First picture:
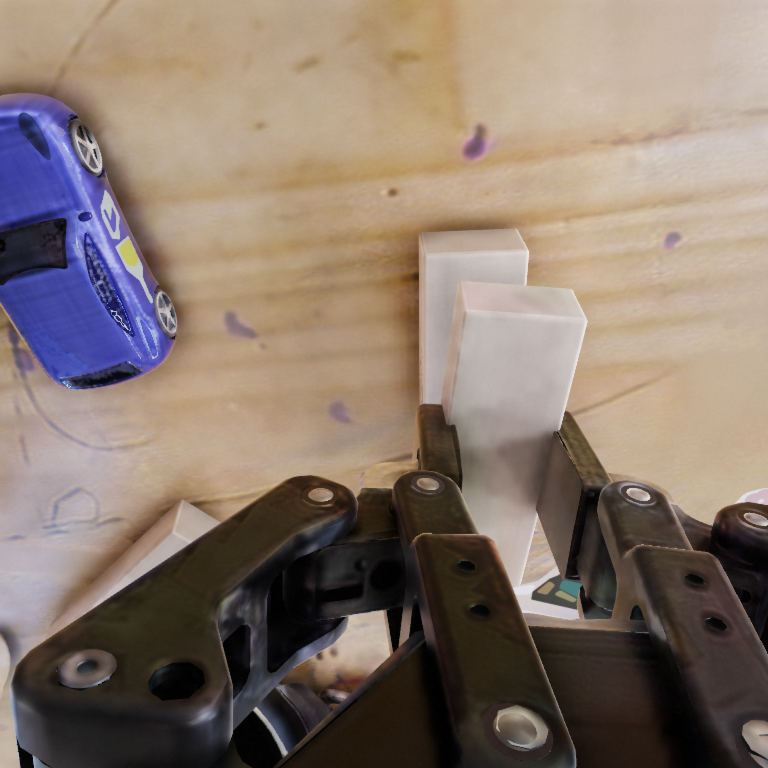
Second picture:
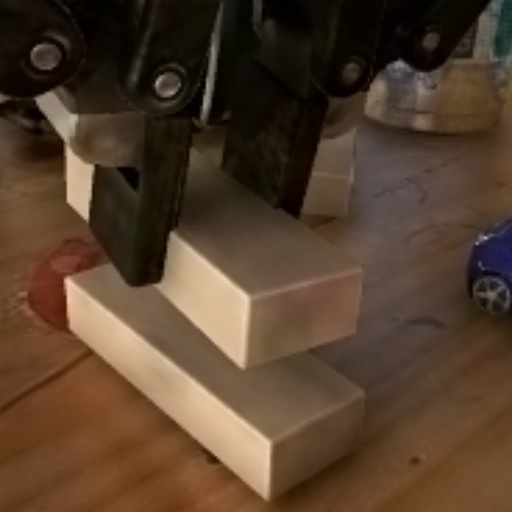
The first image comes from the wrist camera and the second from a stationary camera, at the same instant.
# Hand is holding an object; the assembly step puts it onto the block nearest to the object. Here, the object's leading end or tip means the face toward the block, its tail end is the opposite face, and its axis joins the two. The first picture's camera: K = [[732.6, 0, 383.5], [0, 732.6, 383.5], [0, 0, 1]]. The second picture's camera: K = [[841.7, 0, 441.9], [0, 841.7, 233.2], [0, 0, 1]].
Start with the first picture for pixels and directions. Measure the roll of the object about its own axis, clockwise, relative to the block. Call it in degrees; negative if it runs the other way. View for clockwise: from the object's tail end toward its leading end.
6
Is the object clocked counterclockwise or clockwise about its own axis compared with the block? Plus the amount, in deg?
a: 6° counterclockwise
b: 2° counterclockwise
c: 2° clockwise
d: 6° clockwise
d
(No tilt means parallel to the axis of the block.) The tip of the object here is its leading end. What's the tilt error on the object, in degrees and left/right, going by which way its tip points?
3° right
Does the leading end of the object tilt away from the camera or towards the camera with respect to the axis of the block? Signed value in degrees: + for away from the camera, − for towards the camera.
1
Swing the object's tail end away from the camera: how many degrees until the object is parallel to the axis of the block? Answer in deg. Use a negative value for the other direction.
1
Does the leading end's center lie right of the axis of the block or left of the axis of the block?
right
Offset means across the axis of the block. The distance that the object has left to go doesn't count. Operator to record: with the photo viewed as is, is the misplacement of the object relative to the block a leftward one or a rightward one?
Rightward
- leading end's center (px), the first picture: (488, 427)
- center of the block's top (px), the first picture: (471, 389)
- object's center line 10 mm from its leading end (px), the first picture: (493, 453)
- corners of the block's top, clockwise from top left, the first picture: (422, 255), (531, 250), (510, 497), (422, 502)
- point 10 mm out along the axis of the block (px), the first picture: (476, 411)
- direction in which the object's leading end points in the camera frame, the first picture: [0.01, -0.54, 0.84]
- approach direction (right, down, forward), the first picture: [-0.04, -0.54, 0.84]
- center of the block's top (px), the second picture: (205, 329)
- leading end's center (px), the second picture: (198, 263)
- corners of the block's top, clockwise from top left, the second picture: (61, 276), (159, 246), (368, 389), (268, 444)
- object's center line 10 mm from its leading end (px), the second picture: (200, 219)
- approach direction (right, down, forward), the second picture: [-0.12, 0.89, 0.44]
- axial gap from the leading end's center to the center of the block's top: 16.9 mm
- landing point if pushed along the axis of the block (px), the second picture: (199, 332)
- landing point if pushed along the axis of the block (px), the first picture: (477, 388)
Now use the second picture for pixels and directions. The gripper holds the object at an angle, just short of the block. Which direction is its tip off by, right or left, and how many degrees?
Left, 2 degrees
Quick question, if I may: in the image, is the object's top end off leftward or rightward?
It is off 2° rightward.
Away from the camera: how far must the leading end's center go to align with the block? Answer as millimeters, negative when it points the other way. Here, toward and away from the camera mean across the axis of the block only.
1.1
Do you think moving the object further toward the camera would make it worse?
Yes
